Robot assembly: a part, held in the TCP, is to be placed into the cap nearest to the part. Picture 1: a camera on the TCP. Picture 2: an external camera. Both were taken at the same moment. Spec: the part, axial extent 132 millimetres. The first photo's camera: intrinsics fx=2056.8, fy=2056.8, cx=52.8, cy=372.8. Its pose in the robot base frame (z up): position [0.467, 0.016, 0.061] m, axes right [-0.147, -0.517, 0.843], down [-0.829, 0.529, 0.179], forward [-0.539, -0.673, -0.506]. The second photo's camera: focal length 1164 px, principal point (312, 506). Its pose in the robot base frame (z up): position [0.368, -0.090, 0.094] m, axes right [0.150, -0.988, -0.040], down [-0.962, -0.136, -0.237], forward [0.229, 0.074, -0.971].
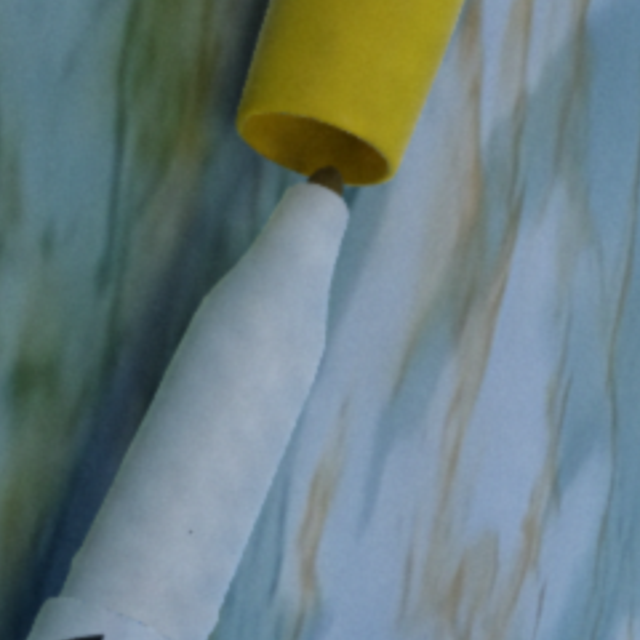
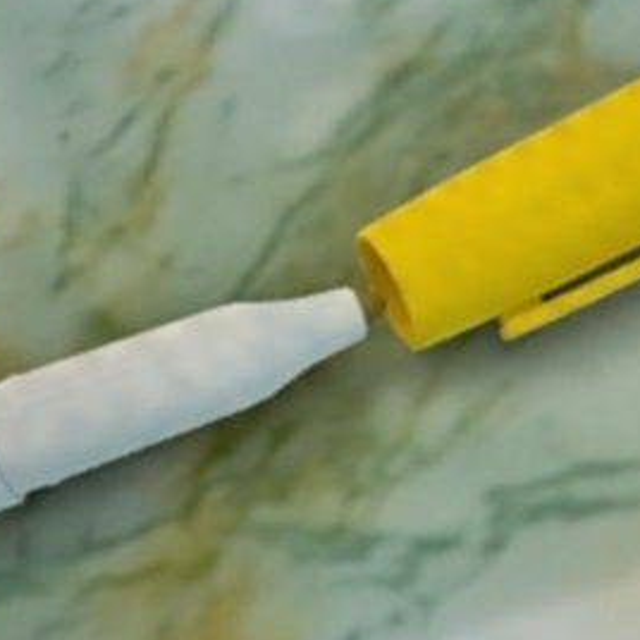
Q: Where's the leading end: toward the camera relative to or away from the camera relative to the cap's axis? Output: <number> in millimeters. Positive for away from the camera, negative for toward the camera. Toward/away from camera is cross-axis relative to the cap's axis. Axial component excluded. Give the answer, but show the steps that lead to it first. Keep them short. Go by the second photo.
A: The second photo: leading end at (386, 301), cap at (386, 292)
The first photo: leading end at (333, 168), cap at (314, 149)
Let g be the gap along the axis, d the offset away from the second photo's camera, and s the offset downward in the second photo
s ≈ 0.6 mm
In the second photo it looks 0.3 mm out along the axis: 0.98 g + 0.2 d = 0.3
In the first photo it looks 1.5 mm across the axis (right is positive): -0.99 d + 0.1 s = 1.5
Solving: g = 0.6 mm, d = -1.5 mm
Final answer: -1.5
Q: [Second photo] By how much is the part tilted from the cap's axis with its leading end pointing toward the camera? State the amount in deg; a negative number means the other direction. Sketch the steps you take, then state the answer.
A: If it were straight, the part would be seen about 78° from end-on
It's seen about 82° from end-on
Its tail end leans 82 - 78 = 4° away from the camera, so its leading end points toward the camera
Final answer: 4
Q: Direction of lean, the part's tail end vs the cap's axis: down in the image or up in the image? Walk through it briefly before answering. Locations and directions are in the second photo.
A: Leading end at (386, 301)
20 mm back along its center line: (150, 387)
If it were straight, that would be at (162, 416)
The difference has a component of 31.0 px up in the image
At about 12.79 px/mm, that's 31.0 / 12.79 = 2.4 mm
Its tail end leans asin(2.4 / 20) = 7° that way, so its leading end points down in the image
Final answer: up
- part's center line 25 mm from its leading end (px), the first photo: (176, 519)
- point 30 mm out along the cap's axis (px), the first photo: (157, 602)
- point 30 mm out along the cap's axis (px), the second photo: (52, 463)
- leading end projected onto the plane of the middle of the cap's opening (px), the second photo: (393, 297)
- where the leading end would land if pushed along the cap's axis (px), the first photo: (336, 159)
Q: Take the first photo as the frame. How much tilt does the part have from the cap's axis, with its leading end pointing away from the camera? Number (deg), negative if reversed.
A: 7
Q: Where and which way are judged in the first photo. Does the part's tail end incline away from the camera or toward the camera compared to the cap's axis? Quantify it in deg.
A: toward, 7°
